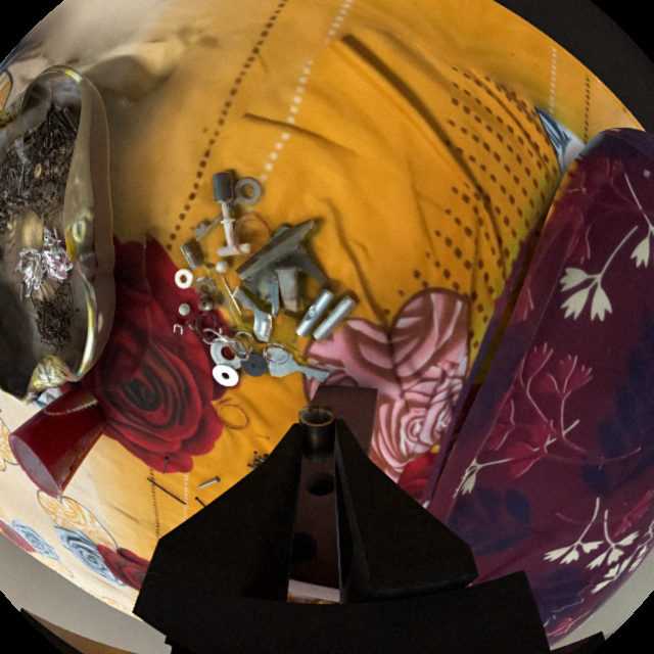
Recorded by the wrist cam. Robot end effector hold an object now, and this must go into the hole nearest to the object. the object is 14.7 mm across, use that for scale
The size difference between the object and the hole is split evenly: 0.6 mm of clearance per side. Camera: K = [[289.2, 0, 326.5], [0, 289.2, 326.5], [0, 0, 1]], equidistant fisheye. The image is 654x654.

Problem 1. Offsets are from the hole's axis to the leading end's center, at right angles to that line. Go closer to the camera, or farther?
Farther.
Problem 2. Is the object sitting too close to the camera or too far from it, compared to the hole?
Too close
